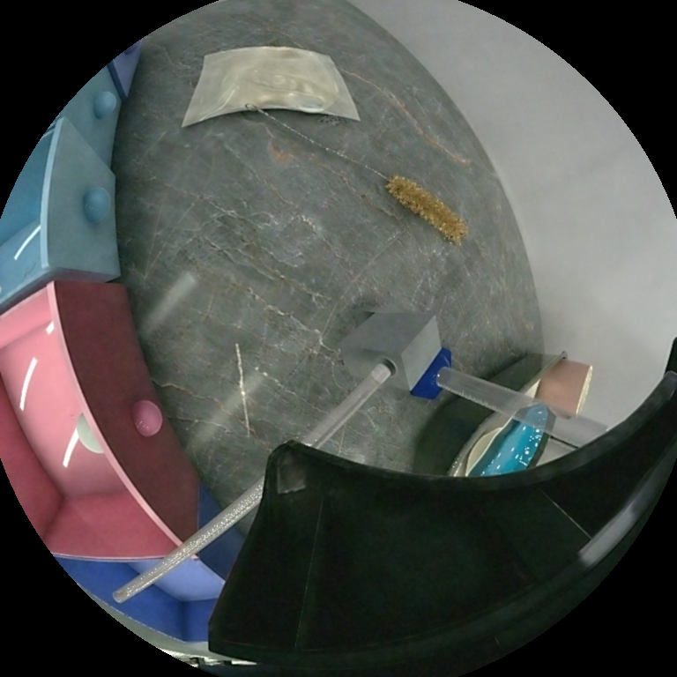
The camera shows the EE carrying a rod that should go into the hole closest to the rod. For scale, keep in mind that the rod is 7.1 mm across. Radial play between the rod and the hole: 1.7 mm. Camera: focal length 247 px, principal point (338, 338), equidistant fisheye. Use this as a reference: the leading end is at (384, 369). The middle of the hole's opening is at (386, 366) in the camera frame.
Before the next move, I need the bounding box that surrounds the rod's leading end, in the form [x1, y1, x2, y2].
[378, 363, 390, 375]
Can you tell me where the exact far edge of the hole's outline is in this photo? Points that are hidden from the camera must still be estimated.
(381, 371)
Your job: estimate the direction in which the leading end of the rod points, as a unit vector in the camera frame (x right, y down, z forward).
[0.69, -0.62, 0.37]
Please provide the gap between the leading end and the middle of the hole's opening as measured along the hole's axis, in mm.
1.6
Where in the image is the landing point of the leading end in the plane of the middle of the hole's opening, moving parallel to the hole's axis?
(386, 367)
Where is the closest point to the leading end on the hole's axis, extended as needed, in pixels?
(384, 369)
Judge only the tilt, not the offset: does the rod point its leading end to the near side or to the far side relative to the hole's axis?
Near side
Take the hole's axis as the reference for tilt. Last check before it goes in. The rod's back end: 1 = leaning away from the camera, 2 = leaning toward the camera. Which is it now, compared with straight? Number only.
1
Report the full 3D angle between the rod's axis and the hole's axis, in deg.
11
